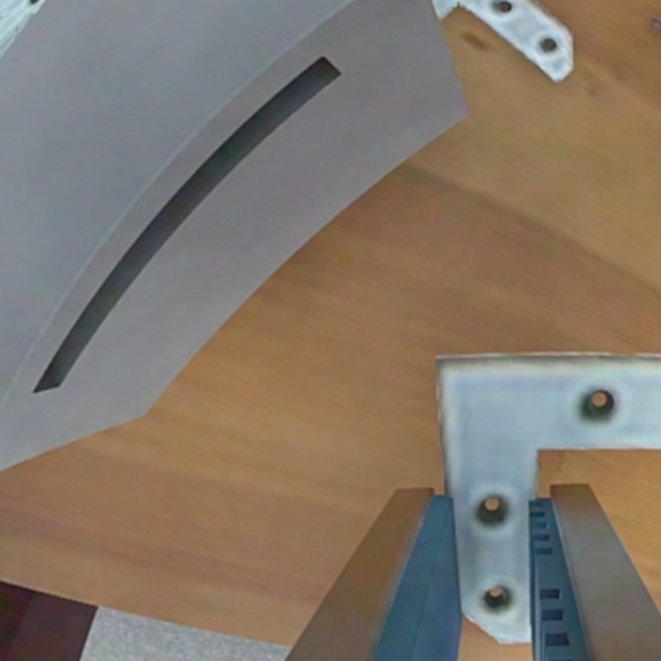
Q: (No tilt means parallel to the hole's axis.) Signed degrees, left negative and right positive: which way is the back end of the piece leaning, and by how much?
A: +11.2°
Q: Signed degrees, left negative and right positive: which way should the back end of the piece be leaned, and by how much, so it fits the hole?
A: -11.2°
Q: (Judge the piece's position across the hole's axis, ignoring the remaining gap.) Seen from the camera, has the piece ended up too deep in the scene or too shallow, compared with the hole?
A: Too deep
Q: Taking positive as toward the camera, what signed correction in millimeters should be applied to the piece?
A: +15 mm
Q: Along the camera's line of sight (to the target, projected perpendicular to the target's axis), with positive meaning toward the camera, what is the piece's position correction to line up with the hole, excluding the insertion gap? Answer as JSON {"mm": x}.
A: {"mm": 15}
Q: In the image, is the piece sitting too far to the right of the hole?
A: Yes
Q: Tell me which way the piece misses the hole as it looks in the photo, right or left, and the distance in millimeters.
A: Right, 17 millimeters
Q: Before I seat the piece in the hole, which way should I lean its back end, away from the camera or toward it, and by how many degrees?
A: Toward the camera, by 1.7 degrees.
